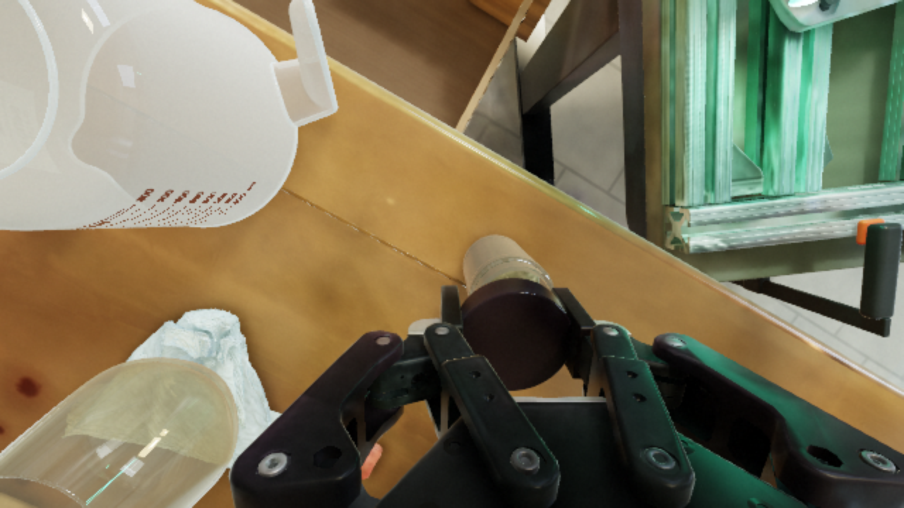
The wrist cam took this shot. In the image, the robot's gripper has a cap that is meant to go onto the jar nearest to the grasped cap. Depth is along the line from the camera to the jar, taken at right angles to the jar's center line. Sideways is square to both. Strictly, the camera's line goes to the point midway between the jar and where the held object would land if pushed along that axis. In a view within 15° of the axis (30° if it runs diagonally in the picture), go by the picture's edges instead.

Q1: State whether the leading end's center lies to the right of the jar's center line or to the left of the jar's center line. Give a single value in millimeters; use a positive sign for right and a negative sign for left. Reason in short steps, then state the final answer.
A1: Leading end at [509, 327], jar at [516, 307]
Gap along the axis ≈ 20.0 mm
Pushed straight on, it lands at [502, 310]
Its miss has a component of 14.2 px left
Scale that way ≈ 2.22 px/mm
Offset = 14.2 / 2.22 = 6.4 mm
=> -6.4

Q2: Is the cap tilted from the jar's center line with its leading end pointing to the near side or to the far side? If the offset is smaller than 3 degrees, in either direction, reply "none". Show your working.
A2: If it were straight, the cap would be seen about 24° from end-on
It's seen about 34° from end-on
Its tail end leans 34 - 24 = 10° to the far side, so its leading end points to the near side
=> Near side

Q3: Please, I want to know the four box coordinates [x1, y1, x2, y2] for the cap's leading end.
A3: [454, 277, 564, 372]

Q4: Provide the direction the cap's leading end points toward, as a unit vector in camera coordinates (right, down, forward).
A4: [-0.03, -0.37, 0.93]

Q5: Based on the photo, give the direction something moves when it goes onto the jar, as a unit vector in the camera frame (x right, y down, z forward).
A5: [-0.02, -0.19, 0.98]

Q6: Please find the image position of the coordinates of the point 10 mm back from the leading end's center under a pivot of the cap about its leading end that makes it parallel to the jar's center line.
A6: [513, 337]
